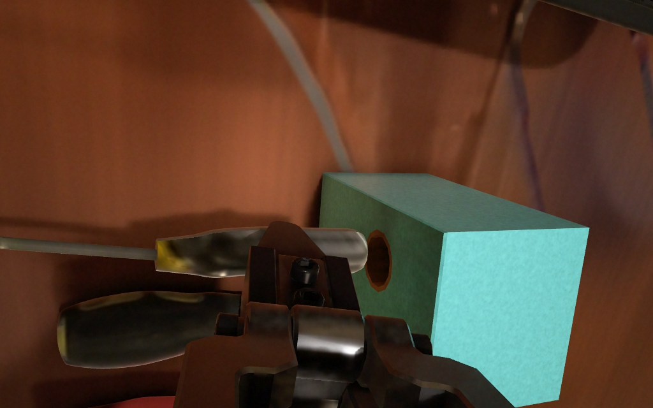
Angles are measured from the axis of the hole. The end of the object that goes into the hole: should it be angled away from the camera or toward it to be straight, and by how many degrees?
Toward the camera, 1.5°
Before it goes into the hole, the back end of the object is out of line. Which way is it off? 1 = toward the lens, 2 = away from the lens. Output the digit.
1
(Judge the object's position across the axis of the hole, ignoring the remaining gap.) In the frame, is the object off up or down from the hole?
up
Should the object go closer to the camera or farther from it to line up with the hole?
Farther
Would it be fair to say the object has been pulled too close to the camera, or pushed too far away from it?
pulled
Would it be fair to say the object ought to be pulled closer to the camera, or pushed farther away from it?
pushed
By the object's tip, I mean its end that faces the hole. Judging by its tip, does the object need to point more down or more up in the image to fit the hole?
up
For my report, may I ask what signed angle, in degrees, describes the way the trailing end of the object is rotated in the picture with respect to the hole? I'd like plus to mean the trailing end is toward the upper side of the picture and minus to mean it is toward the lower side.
+2.9°
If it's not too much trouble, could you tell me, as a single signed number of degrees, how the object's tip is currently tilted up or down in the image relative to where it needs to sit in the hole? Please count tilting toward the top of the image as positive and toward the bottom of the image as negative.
-2.9°
